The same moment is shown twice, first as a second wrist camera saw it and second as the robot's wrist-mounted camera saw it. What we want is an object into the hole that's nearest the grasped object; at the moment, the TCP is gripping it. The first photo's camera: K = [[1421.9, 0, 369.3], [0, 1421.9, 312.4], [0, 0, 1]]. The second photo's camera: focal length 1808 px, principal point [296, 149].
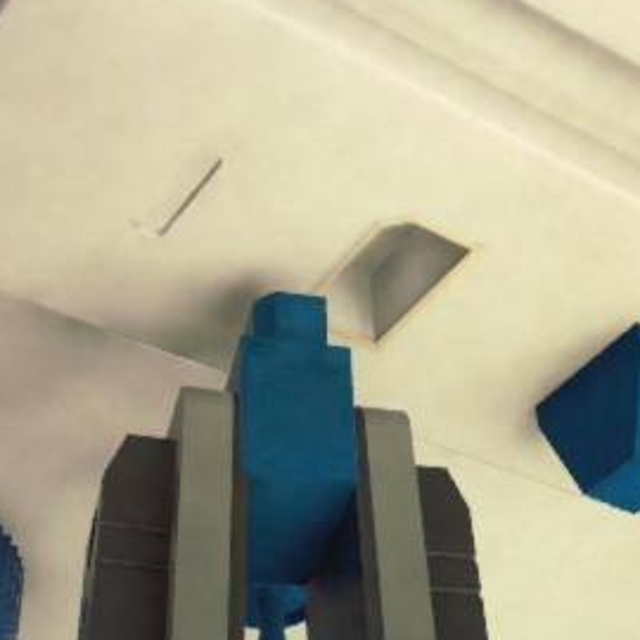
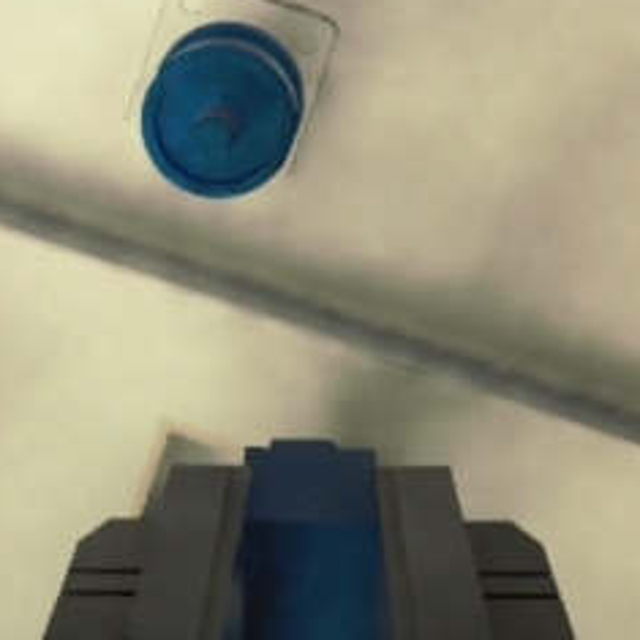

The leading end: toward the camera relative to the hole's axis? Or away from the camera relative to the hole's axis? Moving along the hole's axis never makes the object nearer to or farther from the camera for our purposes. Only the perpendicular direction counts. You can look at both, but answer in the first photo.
Away
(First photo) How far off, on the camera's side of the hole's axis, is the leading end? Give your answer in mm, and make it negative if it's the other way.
-1.1
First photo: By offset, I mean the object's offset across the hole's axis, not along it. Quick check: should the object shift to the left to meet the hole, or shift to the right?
It should shift to the right.
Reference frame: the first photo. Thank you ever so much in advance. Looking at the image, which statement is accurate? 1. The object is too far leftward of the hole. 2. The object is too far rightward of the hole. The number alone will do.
1
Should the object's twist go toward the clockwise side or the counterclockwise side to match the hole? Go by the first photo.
clockwise
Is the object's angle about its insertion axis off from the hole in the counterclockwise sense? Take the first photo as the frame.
Yes.
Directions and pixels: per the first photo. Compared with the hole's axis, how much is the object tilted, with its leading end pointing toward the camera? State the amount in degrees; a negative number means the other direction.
0
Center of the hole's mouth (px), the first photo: [383, 283]
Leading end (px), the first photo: [276, 339]
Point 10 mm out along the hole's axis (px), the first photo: [389, 349]
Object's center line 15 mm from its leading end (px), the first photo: [278, 445]
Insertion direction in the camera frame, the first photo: [-0.06, -0.76, 0.64]
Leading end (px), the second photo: [311, 521]
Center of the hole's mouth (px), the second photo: [191, 539]
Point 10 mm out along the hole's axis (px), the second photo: [183, 581]
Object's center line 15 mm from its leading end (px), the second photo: [311, 587]
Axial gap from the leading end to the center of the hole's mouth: 6.5 mm
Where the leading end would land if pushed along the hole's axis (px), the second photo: [311, 495]
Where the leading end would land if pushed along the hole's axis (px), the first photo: [275, 296]
